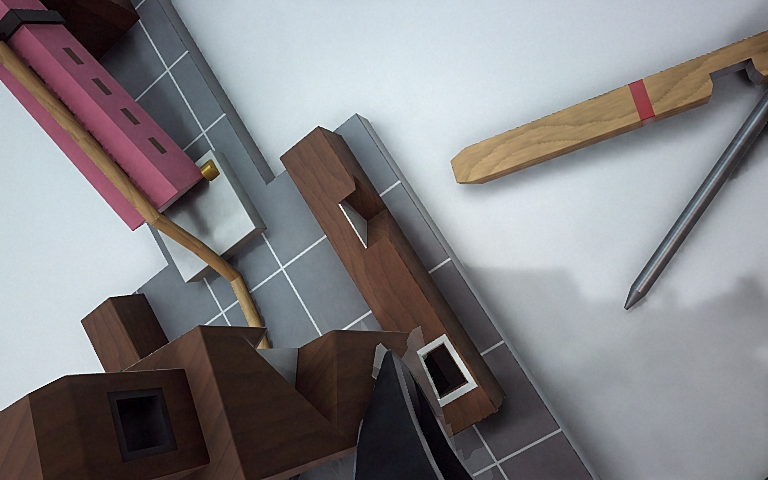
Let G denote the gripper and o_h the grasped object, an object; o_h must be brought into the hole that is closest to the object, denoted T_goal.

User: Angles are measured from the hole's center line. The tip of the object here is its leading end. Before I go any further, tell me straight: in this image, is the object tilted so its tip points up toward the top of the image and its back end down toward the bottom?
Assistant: No
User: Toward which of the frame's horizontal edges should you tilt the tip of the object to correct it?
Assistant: Toward the top edge
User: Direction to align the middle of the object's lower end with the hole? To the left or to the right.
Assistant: left
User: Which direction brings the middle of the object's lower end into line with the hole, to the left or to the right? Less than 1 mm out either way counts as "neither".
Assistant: left
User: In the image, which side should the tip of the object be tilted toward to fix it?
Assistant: Left
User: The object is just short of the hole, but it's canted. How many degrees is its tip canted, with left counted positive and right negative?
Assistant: -5°
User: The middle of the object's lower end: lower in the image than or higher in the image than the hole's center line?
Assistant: higher
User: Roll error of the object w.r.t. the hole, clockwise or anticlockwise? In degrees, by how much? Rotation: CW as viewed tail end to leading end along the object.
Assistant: 5° clockwise
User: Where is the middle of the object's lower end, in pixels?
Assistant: (418, 383)
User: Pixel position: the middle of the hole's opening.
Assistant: (440, 372)
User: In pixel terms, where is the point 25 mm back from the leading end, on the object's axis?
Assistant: (376, 391)
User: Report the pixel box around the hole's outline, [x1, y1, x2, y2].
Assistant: [413, 343, 467, 400]
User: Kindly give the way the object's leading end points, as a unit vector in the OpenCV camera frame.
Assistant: [0.42, 0.16, 0.89]
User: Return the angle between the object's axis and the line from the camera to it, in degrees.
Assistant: 22
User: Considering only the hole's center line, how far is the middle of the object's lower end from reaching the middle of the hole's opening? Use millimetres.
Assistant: 27.7 mm
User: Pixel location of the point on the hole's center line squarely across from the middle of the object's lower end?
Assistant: (413, 396)
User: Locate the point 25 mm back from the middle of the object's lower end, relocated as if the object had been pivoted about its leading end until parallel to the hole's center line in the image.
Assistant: (385, 411)
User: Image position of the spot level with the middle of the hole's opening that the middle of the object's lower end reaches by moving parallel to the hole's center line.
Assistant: (444, 361)
